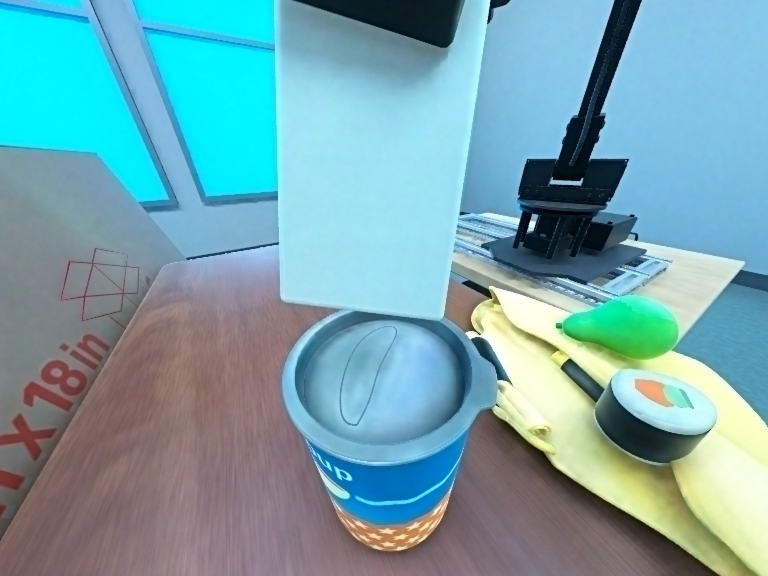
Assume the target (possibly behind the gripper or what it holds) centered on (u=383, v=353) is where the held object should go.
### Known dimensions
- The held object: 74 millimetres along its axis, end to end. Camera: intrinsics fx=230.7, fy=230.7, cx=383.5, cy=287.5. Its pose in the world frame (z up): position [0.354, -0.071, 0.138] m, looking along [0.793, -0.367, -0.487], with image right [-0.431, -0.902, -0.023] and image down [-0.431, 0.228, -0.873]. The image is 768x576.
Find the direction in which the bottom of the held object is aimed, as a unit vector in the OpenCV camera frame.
[-0.09, 0.86, 0.49]
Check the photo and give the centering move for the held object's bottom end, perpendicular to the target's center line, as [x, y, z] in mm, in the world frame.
[-1.0, -2.8, 0.0]
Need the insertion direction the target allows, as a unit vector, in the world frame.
[0.00, 0.00, -1.00]
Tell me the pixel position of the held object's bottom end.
[370, 278]
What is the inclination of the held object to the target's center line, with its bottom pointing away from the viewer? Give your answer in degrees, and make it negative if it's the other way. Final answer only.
1
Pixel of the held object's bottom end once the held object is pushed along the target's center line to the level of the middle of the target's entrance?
[374, 353]
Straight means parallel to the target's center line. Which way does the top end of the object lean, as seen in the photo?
Right
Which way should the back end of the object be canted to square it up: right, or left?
It should be canted left.
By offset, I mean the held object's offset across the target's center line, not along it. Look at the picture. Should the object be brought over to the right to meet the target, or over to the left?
right
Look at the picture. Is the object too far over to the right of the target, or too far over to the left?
left
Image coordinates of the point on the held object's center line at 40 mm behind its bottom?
[383, 101]
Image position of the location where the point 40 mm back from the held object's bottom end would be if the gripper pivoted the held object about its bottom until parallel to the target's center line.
[360, 100]
